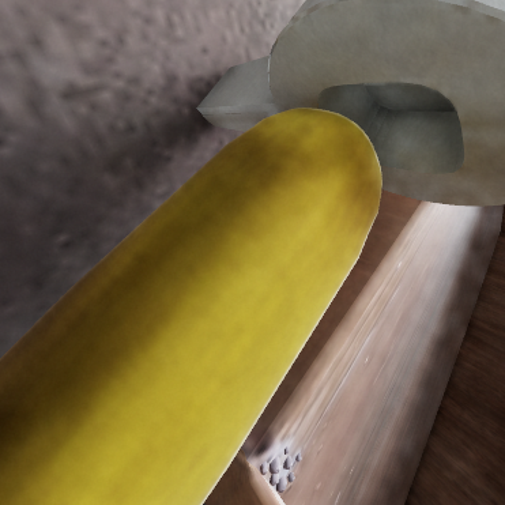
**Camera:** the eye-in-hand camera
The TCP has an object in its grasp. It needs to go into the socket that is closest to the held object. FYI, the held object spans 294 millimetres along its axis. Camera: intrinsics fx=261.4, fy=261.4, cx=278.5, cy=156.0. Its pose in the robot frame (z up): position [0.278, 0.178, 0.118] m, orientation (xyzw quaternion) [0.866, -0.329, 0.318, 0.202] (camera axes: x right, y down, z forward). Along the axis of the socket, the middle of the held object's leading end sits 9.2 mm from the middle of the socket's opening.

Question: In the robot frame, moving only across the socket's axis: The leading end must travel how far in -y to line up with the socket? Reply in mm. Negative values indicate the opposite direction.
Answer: 6
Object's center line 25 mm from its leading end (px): (266, 226)
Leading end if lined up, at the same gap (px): (369, 163)
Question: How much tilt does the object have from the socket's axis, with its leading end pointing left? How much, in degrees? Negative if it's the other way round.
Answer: -10
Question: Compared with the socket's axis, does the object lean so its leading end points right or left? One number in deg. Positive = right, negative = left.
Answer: 10
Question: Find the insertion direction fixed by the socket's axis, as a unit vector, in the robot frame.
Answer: [0.99, 0.15, 0.00]
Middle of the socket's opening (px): (384, 132)
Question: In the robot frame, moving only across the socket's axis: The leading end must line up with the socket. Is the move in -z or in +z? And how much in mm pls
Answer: 6 mm +z
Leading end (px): (336, 143)
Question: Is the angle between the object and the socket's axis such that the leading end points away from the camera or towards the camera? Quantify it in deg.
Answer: 2 deg away
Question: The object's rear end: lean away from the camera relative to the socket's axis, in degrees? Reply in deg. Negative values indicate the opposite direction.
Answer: -2
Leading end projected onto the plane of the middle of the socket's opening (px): (352, 114)
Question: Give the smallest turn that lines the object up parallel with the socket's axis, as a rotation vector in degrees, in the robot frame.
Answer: [-1, 7, 7]
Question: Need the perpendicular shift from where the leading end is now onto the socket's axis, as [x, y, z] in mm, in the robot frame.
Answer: [1.0, -6.4, 6.3]
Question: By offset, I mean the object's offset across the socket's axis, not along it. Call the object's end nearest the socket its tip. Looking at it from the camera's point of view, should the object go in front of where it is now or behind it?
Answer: behind
